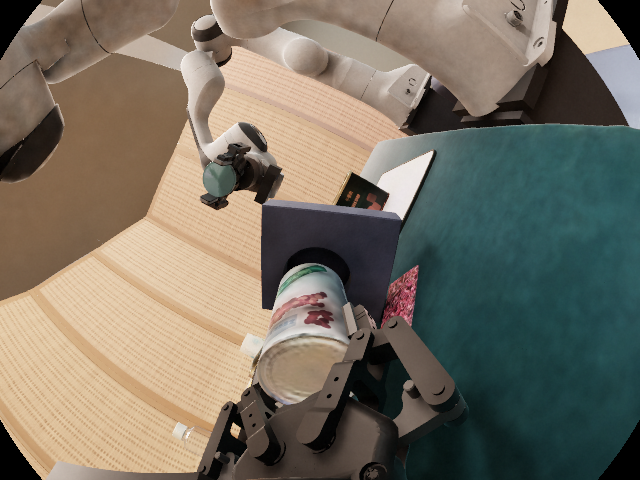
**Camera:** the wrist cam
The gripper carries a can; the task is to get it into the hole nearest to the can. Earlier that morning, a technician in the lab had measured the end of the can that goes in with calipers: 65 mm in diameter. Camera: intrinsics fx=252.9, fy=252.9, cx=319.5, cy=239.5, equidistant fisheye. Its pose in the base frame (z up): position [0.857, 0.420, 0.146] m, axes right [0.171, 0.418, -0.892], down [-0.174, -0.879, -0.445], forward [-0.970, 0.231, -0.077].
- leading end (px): x=311, y=294
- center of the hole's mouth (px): x=316, y=279
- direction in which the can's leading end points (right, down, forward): [-0.03, -0.25, 0.97]
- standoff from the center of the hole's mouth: 12.9 mm
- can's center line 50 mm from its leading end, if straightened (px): x=304, y=325
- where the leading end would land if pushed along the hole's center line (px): x=312, y=287

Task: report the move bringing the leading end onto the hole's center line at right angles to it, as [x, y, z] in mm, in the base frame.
[5.7, 8.8, 0.9]

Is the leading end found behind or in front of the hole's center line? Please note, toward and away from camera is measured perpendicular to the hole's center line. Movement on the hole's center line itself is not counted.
behind

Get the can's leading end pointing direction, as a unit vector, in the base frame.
[-0.90, 0.43, 0.06]

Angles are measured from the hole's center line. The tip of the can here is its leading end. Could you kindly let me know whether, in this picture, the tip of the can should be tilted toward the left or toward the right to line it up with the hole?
The tip should be tilted toward the right.

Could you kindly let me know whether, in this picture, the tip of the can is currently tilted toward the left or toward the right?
The tip is tilted toward the left.

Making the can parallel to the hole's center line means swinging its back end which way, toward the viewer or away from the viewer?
away
